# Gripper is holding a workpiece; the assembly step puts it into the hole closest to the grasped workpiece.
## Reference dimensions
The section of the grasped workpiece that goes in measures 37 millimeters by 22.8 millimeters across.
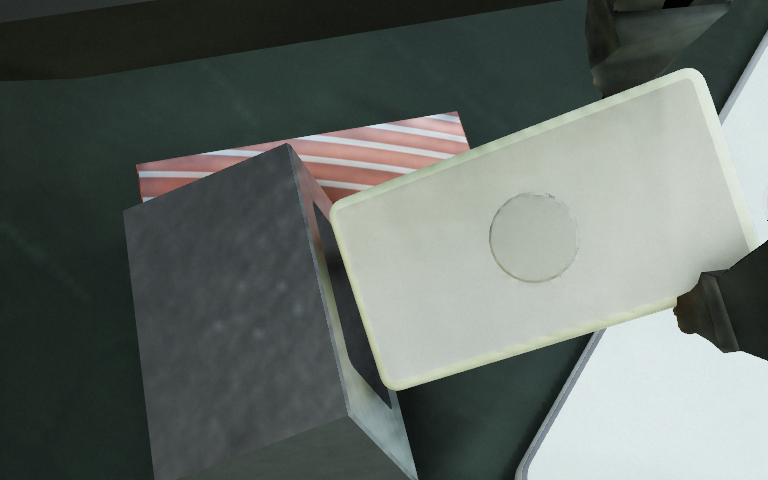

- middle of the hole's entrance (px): (352, 304)
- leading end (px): (370, 295)
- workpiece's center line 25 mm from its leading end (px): (491, 256)
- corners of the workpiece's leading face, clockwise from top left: (322, 206), (362, 208), (414, 377), (379, 392)
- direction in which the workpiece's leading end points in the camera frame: [-0.91, 0.31, 0.29]
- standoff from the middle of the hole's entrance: 4 mm
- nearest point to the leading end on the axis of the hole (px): (371, 296)
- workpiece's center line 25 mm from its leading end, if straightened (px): (491, 248)
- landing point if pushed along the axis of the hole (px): (351, 303)
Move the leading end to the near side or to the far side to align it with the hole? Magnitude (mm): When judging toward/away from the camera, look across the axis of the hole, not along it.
0 mm
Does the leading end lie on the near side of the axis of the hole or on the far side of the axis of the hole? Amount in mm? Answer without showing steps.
0 mm
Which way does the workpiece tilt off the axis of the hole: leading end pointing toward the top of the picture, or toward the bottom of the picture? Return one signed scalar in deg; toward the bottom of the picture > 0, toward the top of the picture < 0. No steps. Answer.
-3.2
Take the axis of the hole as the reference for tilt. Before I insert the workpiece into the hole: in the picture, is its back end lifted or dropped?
Dropped
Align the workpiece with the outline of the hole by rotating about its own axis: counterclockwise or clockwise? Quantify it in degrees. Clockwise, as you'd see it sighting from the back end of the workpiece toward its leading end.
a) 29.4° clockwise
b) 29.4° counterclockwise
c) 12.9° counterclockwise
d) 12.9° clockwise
a
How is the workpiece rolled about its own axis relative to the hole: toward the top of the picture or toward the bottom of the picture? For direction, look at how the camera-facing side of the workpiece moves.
down
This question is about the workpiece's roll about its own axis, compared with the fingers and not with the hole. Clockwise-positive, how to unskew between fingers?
+12.9°
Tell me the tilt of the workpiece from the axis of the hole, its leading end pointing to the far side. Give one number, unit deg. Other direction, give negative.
+7.6
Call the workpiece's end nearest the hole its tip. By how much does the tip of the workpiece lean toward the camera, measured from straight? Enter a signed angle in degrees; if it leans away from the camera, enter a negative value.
-7.6°
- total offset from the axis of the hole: 0 mm
